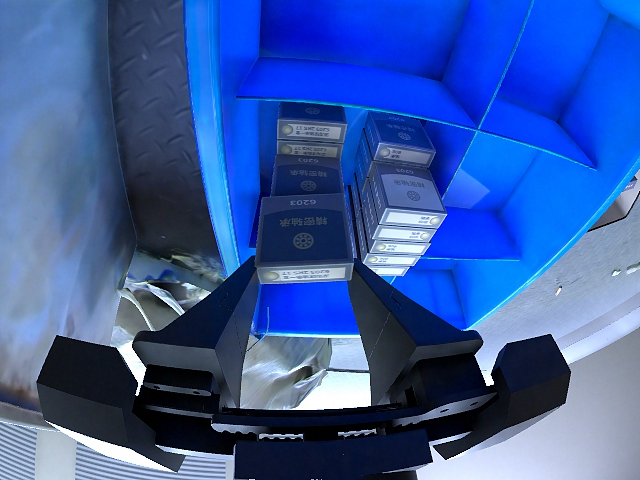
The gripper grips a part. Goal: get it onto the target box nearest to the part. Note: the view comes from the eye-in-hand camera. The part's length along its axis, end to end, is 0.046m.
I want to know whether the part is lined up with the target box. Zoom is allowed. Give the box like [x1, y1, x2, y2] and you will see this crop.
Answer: [190, 110, 430, 350]
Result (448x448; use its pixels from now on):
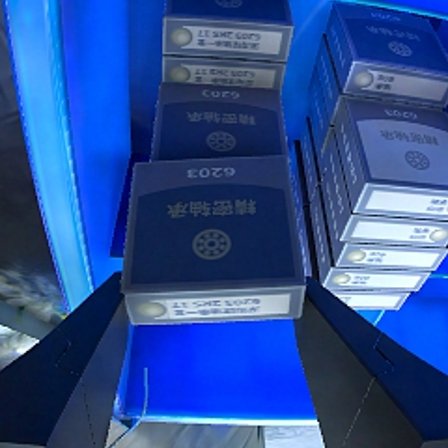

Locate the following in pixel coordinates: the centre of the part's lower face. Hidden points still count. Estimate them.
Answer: (211, 176)

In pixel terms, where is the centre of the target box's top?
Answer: (223, 71)

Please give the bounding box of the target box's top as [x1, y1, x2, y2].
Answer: [161, 56, 286, 89]

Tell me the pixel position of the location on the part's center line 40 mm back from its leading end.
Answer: (213, 288)

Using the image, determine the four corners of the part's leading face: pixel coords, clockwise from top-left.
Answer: (133, 161), (288, 154), (285, 191), (141, 198)

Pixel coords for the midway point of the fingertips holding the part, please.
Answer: (219, 283)

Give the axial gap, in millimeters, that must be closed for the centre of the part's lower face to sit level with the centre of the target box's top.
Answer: 51.5 mm

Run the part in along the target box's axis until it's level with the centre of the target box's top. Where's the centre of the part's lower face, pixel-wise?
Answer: (212, 76)

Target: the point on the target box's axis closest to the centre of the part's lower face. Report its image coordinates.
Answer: (226, 171)

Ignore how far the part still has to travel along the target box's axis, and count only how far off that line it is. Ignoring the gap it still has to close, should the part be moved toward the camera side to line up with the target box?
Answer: Yes

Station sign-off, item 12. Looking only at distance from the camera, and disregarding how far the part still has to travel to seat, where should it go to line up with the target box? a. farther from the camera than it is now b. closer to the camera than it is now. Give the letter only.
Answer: b

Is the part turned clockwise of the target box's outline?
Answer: No.

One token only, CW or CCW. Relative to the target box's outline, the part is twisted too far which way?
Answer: CCW

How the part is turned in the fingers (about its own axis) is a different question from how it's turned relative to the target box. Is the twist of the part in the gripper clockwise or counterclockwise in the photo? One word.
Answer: counterclockwise

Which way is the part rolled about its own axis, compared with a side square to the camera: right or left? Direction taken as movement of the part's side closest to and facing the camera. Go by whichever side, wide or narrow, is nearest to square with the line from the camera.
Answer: left
